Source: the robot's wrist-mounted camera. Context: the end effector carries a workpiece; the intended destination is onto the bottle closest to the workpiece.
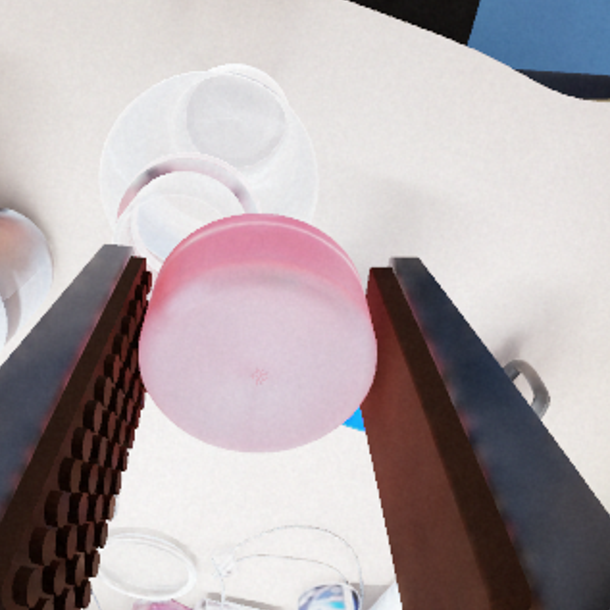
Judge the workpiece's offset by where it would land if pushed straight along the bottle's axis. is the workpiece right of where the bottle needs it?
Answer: yes
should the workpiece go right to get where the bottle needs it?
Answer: no
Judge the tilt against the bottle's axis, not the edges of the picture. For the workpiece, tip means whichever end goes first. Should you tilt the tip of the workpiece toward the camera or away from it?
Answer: away
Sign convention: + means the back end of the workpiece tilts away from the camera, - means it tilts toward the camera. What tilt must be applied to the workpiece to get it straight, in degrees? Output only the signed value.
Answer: -4
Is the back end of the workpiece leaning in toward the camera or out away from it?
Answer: away
